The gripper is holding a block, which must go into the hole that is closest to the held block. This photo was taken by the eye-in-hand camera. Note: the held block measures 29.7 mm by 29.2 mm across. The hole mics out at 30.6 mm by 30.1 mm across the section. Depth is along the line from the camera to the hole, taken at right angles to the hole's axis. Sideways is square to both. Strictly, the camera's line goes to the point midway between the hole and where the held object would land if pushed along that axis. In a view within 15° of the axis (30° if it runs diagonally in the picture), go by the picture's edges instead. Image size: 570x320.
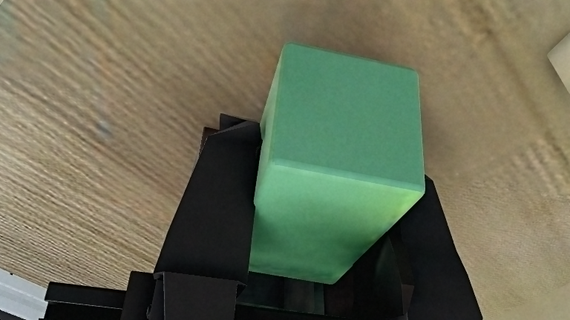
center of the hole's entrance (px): (262, 254)
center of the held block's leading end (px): (288, 227)
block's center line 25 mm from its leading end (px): (309, 189)
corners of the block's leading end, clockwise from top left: (245, 174), (338, 191), (334, 286), (230, 270)
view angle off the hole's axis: 35 deg
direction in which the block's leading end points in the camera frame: [-0.21, 0.49, 0.84]
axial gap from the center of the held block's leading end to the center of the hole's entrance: 0.0049 m
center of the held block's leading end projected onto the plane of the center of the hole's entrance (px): (282, 237)
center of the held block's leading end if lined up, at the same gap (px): (267, 245)
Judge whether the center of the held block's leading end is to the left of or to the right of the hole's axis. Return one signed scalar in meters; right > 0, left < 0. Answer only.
+0.0028
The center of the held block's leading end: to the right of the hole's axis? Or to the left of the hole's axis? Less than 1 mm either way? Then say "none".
right
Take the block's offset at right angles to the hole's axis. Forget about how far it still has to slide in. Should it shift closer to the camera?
Yes
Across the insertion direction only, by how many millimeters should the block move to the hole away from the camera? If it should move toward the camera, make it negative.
-8.7 mm
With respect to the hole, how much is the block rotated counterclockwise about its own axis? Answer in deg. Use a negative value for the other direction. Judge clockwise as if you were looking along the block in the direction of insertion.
-2
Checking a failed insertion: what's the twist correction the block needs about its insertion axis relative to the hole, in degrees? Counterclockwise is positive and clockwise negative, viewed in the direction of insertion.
2°
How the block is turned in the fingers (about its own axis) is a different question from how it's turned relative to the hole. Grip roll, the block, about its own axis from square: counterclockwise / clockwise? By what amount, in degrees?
1 deg clockwise
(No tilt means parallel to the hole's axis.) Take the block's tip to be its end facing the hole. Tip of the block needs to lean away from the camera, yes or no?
No
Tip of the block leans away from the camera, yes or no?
Yes
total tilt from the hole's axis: 13 deg
